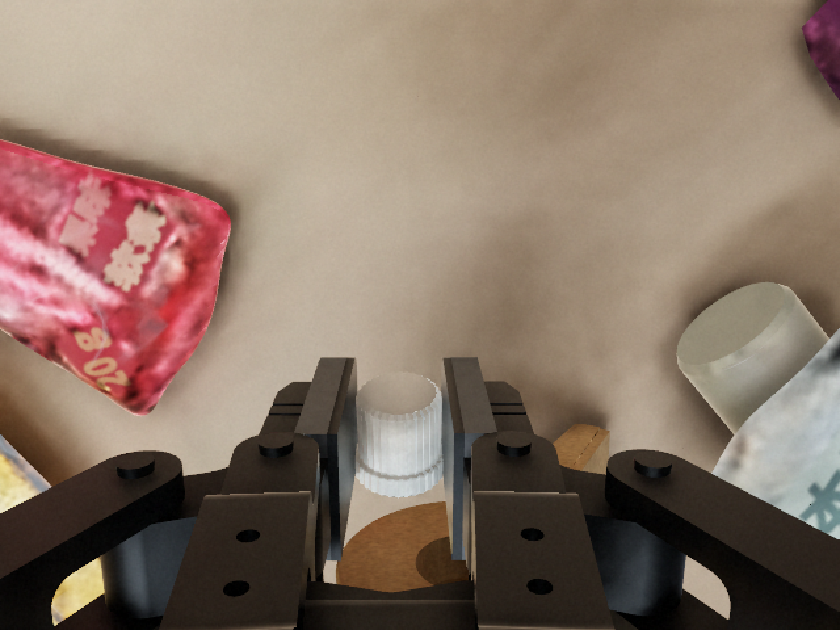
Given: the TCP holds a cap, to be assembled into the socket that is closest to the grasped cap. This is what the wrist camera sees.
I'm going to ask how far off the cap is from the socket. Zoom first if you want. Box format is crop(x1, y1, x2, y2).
crop(150, 160, 620, 630)
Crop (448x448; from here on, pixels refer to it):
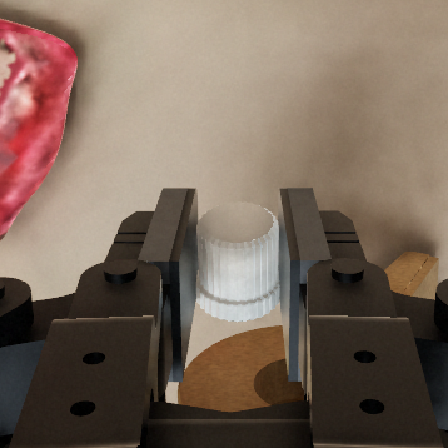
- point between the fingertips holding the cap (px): (237, 246)

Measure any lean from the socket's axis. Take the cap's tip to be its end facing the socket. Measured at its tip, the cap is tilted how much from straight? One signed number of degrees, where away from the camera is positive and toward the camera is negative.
+14°

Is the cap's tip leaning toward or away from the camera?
It's leaning away from the camera.

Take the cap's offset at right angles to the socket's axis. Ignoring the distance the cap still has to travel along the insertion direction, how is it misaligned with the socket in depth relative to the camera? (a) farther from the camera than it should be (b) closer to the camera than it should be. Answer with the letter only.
b

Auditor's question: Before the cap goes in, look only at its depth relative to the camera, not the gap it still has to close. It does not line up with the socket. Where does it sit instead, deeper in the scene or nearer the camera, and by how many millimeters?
Nearer the camera, 3.4 mm
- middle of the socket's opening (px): (304, 383)
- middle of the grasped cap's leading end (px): (238, 294)
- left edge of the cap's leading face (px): (194, 293)
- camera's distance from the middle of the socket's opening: 17.8 cm

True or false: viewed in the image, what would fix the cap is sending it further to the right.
True

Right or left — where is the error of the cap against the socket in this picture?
Left
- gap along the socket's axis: 22.6 mm
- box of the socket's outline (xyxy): [253, 357, 354, 412]
